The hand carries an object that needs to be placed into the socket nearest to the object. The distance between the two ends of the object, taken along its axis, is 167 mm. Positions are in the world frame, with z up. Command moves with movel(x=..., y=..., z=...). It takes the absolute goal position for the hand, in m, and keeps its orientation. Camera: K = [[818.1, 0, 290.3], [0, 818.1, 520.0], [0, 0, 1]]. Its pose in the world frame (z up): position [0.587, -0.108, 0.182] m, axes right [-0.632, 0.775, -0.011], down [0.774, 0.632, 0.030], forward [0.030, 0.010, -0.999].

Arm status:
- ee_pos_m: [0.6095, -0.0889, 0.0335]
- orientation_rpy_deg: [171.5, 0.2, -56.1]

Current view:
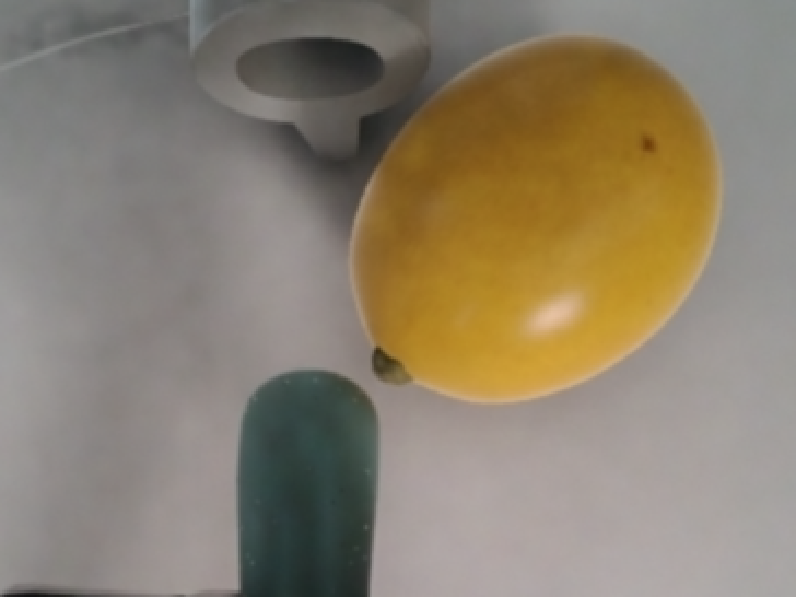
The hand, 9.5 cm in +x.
movel(x=0.7045, y=-0.0889, z=0.0335)
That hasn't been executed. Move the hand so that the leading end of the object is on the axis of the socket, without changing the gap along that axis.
movel(x=0.6099, y=-0.0894, z=0.0334)
